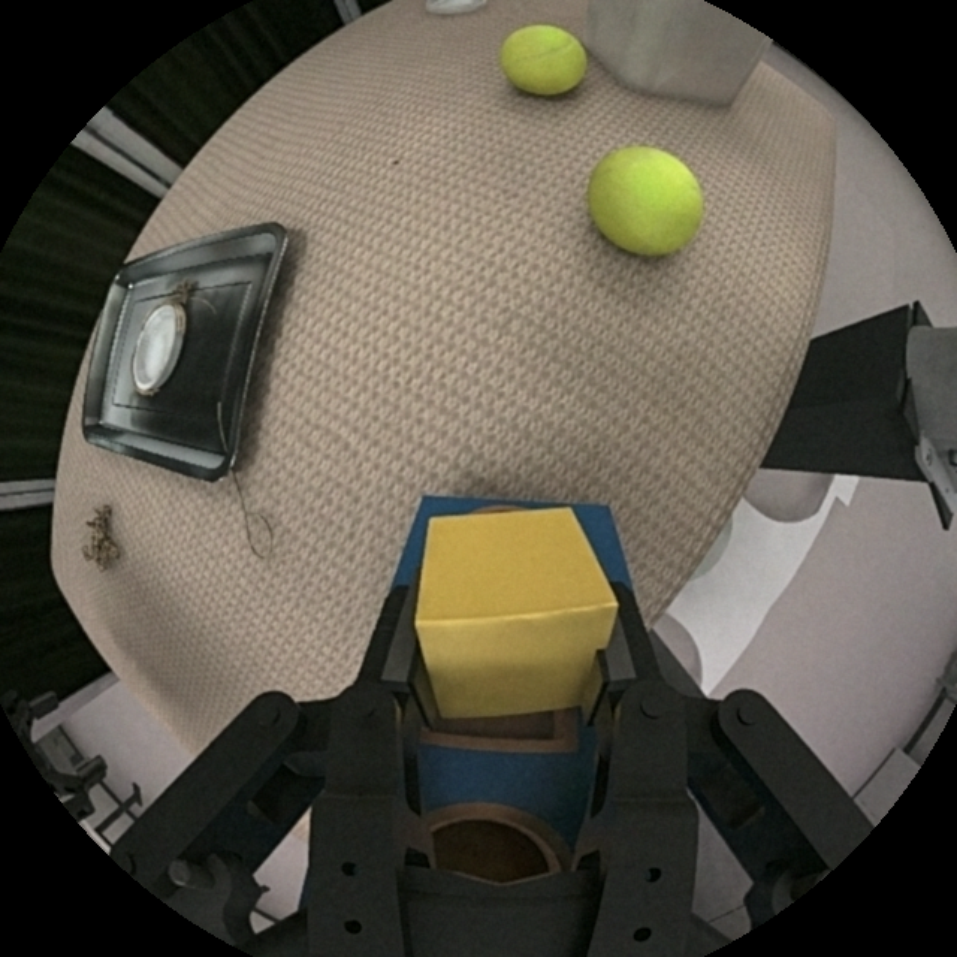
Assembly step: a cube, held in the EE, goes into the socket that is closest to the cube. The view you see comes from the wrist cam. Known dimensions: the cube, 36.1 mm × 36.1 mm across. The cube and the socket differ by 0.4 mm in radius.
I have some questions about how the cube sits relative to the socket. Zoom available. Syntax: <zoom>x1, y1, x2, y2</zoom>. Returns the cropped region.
<zoom>310, 480, 640, 810</zoom>
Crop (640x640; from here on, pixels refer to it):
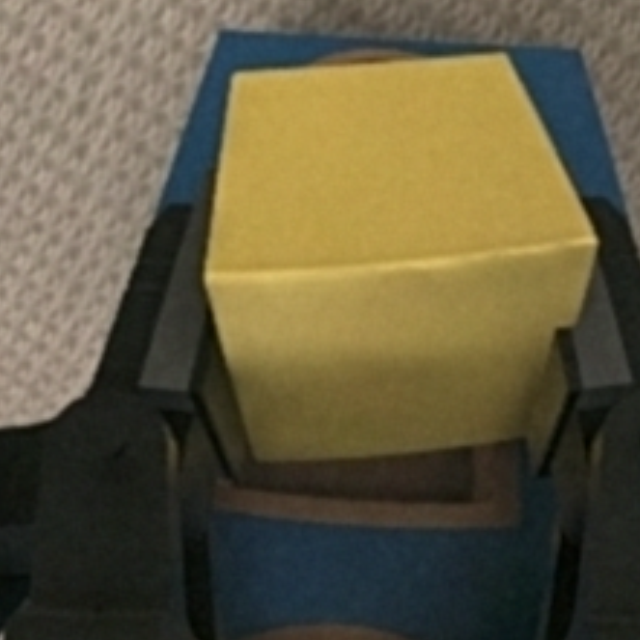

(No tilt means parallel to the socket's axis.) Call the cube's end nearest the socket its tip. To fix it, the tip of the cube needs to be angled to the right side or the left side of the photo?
It needs to be angled to the left side.

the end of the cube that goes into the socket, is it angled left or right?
right

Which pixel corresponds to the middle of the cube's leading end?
(387, 345)

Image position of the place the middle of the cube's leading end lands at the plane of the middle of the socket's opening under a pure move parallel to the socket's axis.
(384, 366)

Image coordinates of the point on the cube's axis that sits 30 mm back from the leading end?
(386, 187)

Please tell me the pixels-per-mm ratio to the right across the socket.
6.9

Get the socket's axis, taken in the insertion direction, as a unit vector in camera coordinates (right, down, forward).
[0.00, 0.84, 0.55]

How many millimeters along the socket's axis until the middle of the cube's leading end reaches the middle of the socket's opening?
7 mm

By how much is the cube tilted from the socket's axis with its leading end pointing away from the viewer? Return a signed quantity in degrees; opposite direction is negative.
-7

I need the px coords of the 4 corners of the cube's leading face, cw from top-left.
(262, 262), (487, 244), (543, 435), (254, 463)

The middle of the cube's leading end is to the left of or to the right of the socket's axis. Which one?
right

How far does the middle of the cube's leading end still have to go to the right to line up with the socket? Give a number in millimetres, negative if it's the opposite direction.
-3

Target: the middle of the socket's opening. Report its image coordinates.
(363, 382)

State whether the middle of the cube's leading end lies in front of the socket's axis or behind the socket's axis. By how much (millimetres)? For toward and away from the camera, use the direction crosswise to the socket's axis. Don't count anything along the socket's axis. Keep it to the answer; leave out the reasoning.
behind, 3 mm

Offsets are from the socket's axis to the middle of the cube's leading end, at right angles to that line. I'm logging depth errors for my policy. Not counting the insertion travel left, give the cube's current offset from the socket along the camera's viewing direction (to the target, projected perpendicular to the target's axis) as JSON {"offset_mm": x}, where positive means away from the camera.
{"offset_mm": 3}

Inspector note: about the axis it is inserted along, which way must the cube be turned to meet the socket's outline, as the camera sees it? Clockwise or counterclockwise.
clockwise

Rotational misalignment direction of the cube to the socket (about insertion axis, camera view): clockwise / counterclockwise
counterclockwise

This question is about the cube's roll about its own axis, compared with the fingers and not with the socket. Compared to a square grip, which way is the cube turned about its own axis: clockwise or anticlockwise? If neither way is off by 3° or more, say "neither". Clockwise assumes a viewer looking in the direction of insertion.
anticlockwise

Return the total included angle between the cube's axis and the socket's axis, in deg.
9°
